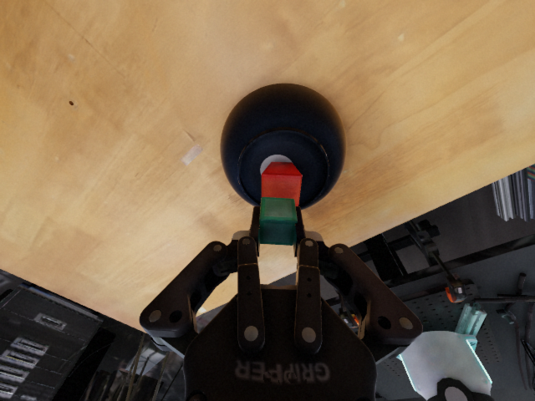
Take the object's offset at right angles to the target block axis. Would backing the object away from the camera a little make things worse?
No
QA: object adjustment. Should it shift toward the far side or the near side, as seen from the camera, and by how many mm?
Far side, 2.7 mm
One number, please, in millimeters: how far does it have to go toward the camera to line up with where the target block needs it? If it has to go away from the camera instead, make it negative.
-2.7 mm
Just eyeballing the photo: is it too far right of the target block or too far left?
It's too far left.
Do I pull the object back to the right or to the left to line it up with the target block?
right
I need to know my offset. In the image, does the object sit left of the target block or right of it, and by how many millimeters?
Left of it, 3.8 mm
